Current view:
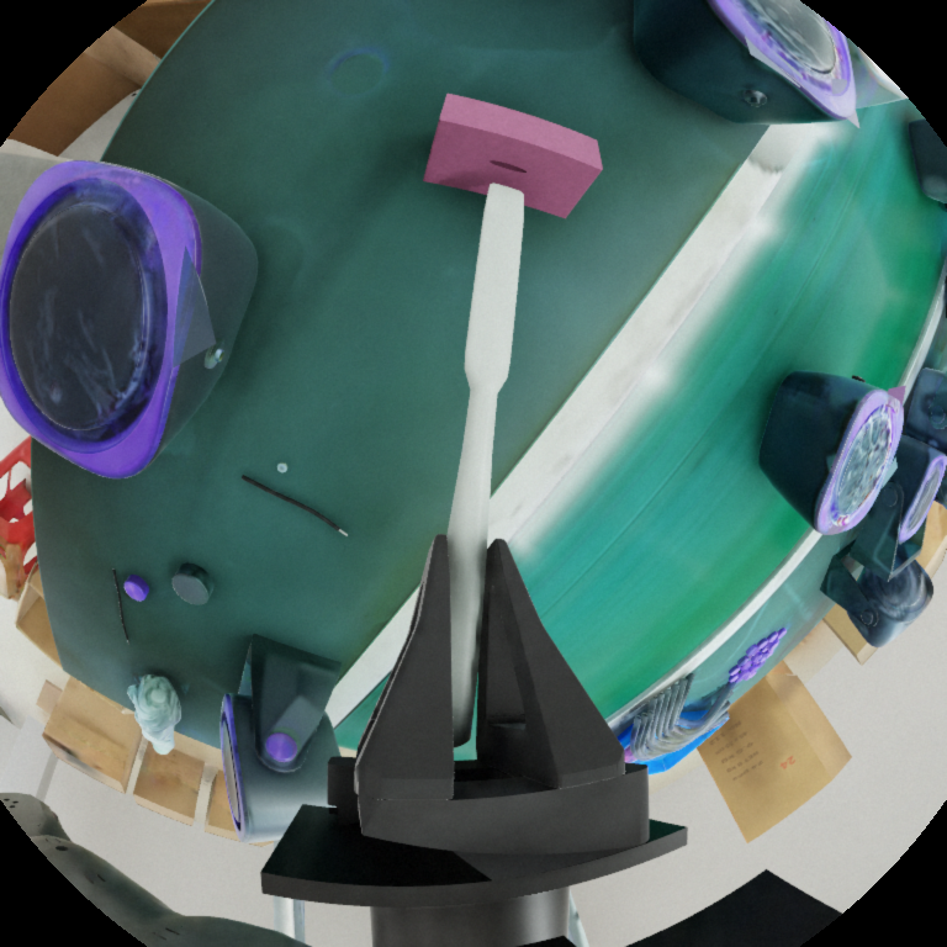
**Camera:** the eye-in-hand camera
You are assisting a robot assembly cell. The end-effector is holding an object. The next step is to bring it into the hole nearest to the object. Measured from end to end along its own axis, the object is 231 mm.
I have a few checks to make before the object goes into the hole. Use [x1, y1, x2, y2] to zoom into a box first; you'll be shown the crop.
[440, 130, 580, 270]
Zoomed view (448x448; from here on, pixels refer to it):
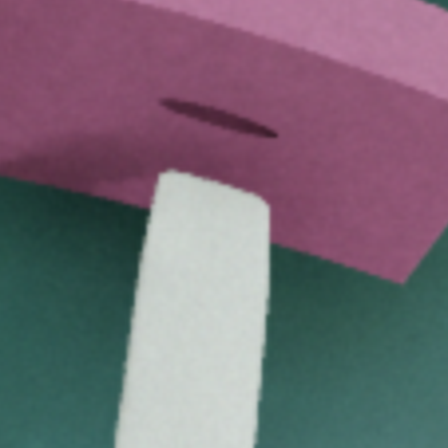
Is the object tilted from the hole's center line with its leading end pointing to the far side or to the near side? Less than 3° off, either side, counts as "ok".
ok
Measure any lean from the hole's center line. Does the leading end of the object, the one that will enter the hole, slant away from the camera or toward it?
toward
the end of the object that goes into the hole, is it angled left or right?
right
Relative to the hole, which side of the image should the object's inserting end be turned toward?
Left
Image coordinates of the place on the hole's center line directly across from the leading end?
(215,168)
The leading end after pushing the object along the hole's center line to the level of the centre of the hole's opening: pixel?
(218,132)
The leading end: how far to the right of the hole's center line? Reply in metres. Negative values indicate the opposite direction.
0.0002
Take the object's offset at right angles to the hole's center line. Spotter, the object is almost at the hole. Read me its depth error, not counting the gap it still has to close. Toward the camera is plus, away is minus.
-3.1 mm
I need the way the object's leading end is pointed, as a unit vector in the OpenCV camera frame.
[0.11, -0.99, 0.11]
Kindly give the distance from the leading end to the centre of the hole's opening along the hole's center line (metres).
0.0130 m
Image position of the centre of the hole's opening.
(218,117)
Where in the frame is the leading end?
(215,184)
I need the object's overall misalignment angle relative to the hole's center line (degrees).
2.4°
